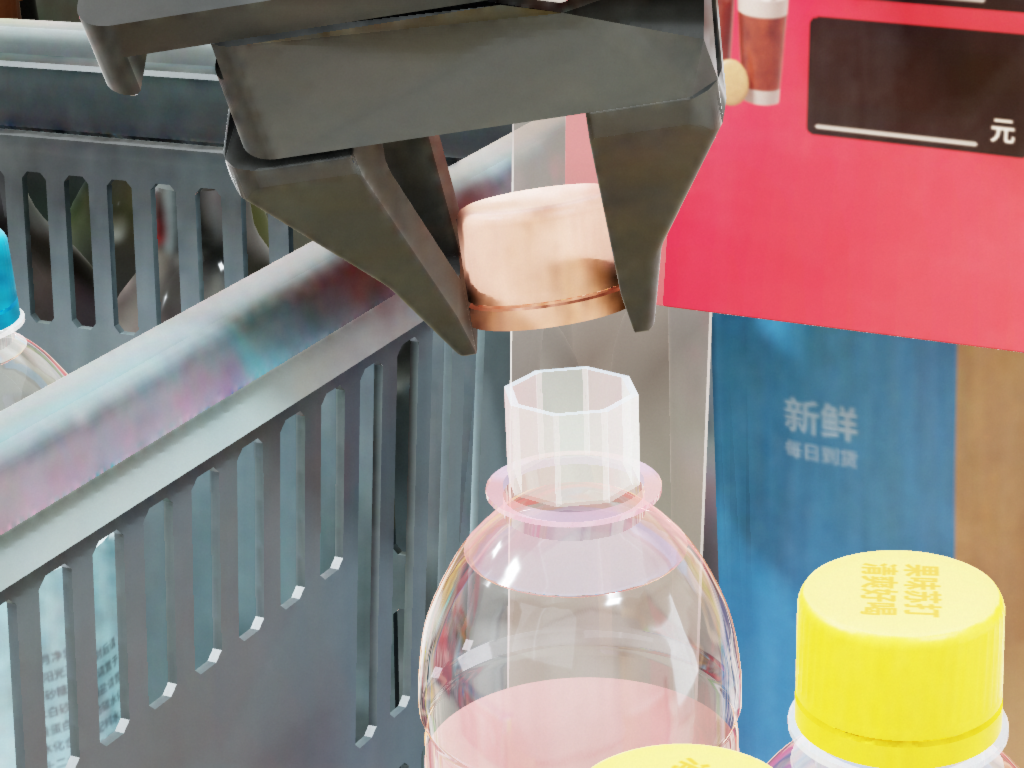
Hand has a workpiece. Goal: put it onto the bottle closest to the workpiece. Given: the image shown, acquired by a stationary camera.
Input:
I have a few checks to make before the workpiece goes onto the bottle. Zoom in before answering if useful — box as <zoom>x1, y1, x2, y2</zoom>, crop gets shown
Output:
<zoom>400, 150, 780, 530</zoom>
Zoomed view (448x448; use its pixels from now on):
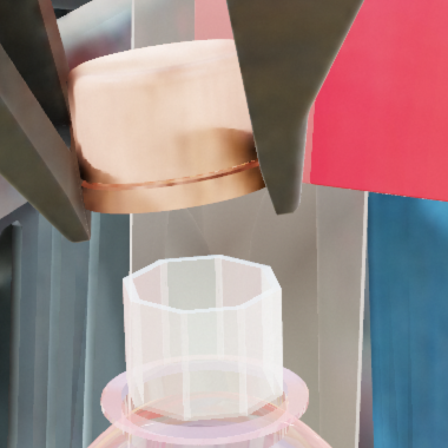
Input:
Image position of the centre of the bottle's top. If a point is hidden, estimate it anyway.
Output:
x=201, y=283
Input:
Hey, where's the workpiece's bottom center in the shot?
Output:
x=180, y=190
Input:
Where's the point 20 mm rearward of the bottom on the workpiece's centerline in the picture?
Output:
x=160, y=59
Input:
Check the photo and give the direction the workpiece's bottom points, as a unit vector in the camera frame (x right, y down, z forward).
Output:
[0.15, 0.97, 0.21]
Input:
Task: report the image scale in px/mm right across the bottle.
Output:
6.7
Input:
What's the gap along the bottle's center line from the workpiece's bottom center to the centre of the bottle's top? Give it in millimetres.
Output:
12.5 mm
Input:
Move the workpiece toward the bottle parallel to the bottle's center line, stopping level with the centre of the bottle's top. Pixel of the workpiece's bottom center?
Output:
x=182, y=267
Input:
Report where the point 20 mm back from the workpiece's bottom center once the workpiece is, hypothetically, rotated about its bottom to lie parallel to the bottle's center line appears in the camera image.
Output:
x=176, y=62
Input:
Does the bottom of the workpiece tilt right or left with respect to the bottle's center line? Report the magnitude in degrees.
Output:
Right, 7°
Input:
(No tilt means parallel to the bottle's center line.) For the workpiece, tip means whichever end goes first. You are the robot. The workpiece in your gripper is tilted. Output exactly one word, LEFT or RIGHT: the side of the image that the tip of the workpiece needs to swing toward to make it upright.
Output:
LEFT
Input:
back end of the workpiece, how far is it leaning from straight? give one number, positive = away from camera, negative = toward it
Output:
+9°
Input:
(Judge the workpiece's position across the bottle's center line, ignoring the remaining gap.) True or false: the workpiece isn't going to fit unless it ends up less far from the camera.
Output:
True
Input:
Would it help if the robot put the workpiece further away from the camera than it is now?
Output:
No
